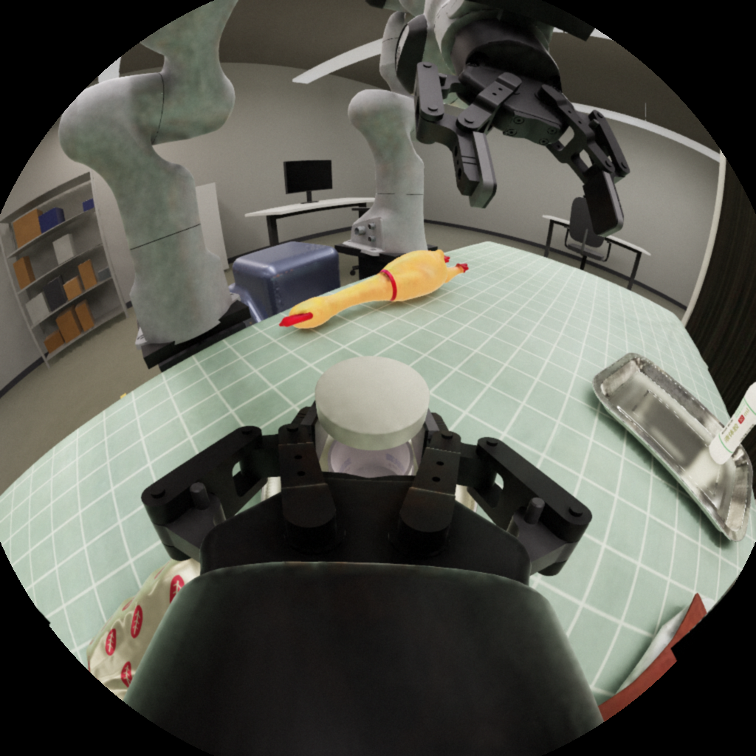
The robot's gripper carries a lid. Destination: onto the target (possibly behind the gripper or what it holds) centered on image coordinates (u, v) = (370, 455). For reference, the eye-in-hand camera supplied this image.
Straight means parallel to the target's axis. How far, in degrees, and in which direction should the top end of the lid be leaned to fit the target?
3° to the left

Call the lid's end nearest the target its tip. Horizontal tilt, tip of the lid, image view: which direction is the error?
Left

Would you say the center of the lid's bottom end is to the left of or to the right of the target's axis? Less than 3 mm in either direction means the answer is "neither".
neither

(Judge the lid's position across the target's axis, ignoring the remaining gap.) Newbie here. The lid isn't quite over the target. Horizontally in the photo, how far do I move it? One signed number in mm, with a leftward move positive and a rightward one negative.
+1.7 mm

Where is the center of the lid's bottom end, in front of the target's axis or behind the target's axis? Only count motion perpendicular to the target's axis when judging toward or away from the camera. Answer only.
Behind

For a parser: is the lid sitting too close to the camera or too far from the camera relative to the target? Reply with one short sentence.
It is too far from the camera.

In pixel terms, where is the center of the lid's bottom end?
(371, 406)

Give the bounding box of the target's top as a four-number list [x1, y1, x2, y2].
[327, 423, 413, 493]

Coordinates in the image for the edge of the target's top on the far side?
(369, 423)

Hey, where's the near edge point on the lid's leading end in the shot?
(373, 450)

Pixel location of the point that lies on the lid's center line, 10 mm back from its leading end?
(372, 390)

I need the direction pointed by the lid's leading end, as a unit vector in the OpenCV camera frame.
[-0.05, 0.77, 0.63]

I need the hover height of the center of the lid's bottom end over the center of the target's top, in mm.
26.0 mm

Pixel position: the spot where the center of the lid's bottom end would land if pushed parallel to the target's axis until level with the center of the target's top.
(372, 440)

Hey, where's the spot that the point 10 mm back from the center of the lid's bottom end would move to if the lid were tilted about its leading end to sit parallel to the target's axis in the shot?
(371, 390)
